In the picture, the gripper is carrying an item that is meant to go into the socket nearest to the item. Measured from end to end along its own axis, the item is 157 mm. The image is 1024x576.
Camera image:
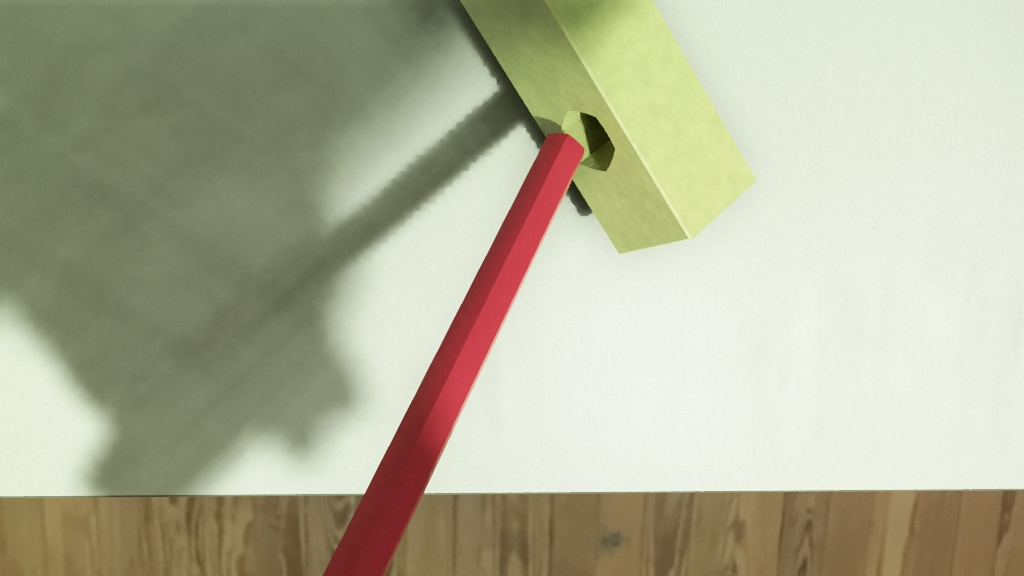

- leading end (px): (564, 148)
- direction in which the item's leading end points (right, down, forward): [0.38, -0.79, 0.49]
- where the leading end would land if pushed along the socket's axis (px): (575, 140)
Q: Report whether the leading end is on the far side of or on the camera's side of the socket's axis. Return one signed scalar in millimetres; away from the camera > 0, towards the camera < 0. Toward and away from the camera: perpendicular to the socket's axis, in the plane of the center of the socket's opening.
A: 2.9
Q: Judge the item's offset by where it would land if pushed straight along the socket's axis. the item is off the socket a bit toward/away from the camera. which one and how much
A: away, 2.9 mm
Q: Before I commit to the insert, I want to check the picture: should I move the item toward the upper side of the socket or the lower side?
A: Move it toward the lower side in the picture.
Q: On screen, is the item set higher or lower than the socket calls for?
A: higher
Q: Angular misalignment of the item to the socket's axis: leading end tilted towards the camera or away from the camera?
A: away
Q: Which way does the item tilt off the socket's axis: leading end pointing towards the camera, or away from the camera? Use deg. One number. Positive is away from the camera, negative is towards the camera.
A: 7.9
